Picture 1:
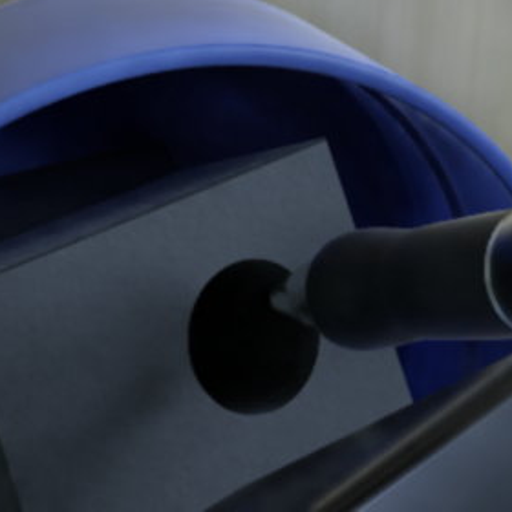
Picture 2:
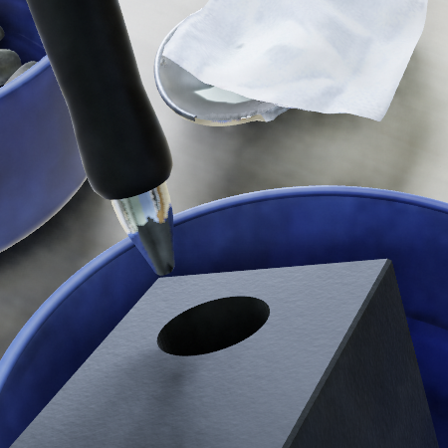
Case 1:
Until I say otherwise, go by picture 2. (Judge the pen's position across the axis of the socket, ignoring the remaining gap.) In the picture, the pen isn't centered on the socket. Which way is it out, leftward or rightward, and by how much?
Leftward, 4.2 mm
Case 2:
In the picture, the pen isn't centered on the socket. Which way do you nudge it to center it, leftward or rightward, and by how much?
Rightward, 4.2 mm
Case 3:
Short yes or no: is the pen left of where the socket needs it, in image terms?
Yes
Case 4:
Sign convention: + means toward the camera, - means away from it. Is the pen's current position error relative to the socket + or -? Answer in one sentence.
The error is -.
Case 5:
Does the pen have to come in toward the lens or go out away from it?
in
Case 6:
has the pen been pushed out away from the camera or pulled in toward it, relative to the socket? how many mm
pushed out away from the camera, 1.4 mm
